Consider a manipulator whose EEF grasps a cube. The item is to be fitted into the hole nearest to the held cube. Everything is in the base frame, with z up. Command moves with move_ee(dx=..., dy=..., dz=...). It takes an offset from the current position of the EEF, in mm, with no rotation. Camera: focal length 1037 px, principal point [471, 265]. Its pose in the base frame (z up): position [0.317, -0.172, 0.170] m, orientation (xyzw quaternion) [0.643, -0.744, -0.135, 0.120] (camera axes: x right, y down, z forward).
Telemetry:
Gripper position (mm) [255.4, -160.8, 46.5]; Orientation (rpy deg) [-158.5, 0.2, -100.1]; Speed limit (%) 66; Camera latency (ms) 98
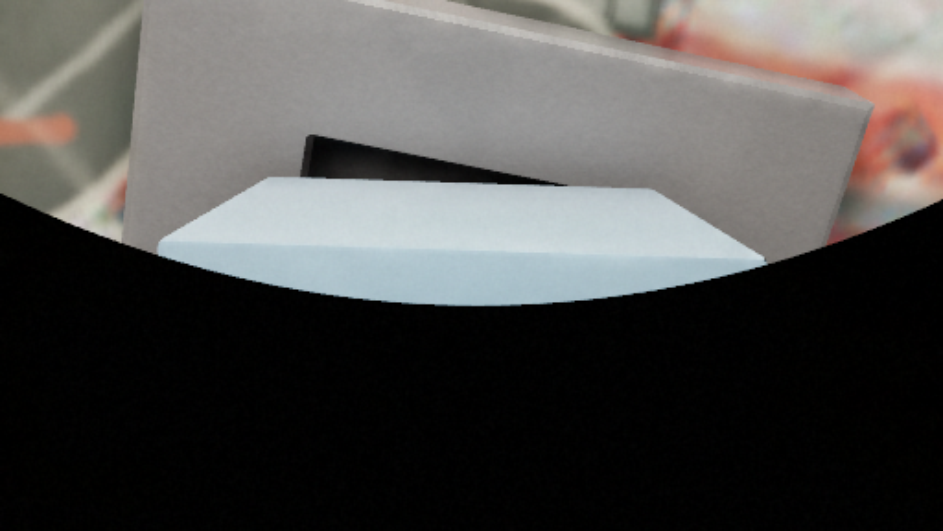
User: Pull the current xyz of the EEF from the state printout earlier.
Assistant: [255.4, -160.8, 46.5]

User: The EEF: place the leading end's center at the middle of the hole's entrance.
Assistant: move_ee(dx=0.5, dy=-0.8, dz=-8.3)
